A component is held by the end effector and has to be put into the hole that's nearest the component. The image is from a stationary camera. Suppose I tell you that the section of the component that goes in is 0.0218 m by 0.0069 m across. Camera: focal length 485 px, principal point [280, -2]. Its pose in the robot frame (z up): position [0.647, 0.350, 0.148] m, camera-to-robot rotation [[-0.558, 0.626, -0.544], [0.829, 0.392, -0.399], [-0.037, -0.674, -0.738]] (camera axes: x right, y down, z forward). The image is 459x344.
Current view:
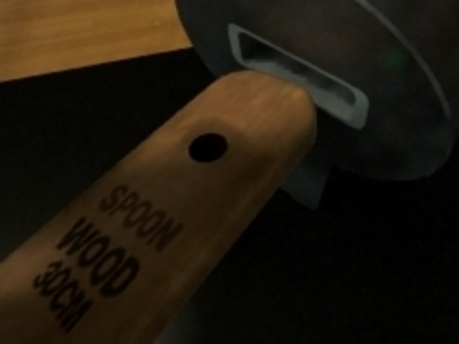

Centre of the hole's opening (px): [293, 75]
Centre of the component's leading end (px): [284, 88]
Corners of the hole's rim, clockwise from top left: [236, 28], [357, 91], [352, 123], [242, 62]
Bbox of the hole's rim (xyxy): [236, 28, 357, 123]
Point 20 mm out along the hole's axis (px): [230, 158]
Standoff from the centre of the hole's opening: 3.5 mm
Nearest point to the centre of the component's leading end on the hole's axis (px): [283, 88]
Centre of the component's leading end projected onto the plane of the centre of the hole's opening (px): [293, 75]

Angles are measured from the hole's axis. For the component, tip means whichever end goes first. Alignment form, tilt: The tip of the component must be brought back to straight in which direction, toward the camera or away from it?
The tip must be brought back 14° toward the camera.

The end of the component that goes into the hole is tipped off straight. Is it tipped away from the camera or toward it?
away

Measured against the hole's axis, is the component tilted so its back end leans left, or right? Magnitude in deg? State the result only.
Left, 6°

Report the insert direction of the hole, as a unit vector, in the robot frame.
[-1.00, 0.00, 0.00]

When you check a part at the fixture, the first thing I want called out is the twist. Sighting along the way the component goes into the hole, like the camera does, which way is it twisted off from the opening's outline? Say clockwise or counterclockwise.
counterclockwise

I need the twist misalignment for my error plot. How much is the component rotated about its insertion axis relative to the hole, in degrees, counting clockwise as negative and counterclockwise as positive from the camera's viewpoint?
12°

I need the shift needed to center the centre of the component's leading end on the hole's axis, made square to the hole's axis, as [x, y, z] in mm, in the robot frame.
[0.0, 0.0, 0.0]

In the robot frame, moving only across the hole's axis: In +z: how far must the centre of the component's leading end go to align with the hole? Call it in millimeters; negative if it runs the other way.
0.0
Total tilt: 15°
